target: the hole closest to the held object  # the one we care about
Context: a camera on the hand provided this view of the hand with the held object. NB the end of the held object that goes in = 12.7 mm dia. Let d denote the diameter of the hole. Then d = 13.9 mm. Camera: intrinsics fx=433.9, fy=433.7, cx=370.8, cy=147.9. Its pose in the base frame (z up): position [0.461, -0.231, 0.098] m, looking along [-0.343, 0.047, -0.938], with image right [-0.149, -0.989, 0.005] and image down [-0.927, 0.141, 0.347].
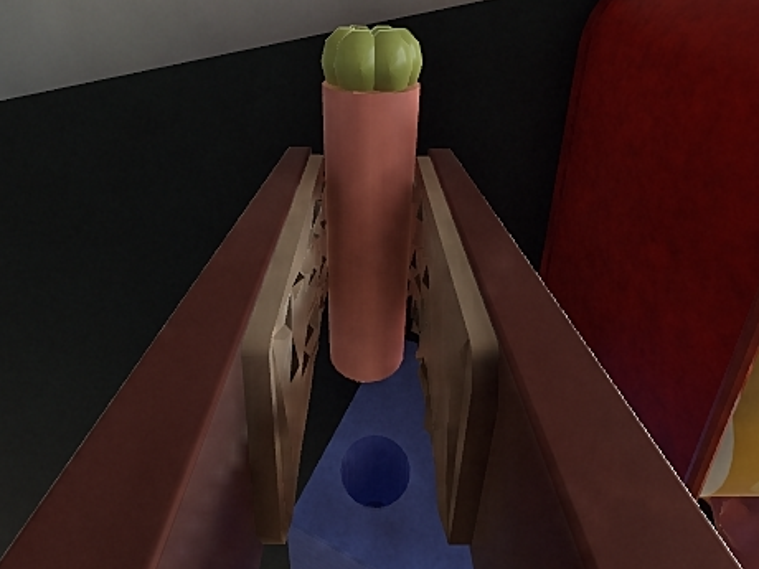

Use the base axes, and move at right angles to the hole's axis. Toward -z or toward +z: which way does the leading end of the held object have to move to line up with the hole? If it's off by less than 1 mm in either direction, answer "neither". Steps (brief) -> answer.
Move to the right ≈ 1.7 mm, along [-0.15, -0.99, 0.01]
Move further from the camera ≈ 1.9 mm, along [0.00, -0.01, -1.00]
z: 1.7 × 0.01 + 1.9 × -1.0 = -1.9 mm
=> -z
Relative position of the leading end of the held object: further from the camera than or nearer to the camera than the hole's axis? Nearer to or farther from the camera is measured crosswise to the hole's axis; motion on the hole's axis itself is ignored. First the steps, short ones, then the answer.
Leading end at (366, 357), hole at (375, 468)
Gap along the axis ≈ 31.0 mm
Pushed straight in, it lands at (366, 478)
Its miss has a component of 9.9 px nearer to the camera
Scale that way ≈ 5.25 px/mm
Offset = 9.9 / 5.25 = 1.9 mm
=> nearer
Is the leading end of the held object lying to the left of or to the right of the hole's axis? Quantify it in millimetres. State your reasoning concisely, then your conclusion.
Leading end at (366, 357), hole at (375, 468)
Gap along the axis ≈ 31.0 mm
Pushed straight in, it lands at (366, 478)
Its miss has a component of 8.7 px to the left
Scale that way ≈ 5.0 px/mm
Offset = 8.7 / 5.0 = 1.7 mm
=> left, 1.7 mm
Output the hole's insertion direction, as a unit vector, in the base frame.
[-0.99, 0.15, 0.00]
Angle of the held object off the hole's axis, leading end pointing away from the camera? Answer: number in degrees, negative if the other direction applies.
0
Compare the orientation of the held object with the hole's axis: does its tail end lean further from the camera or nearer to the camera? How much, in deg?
0°
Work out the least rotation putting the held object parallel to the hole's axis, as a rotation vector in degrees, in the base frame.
[0, 0, 1]
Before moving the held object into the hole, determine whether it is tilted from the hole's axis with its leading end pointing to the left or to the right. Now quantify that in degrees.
left, 1°
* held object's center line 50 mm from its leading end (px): (371, 68)
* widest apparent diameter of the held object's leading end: 72 px
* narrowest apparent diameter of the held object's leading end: 58 px
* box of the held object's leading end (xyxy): [330, 331, 402, 389]
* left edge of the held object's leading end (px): (330, 357)
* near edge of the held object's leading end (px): (366, 389)
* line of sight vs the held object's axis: 44°
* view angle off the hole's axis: 33°
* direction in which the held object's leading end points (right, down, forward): [-0.02, 0.94, 0.34]
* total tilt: 1°
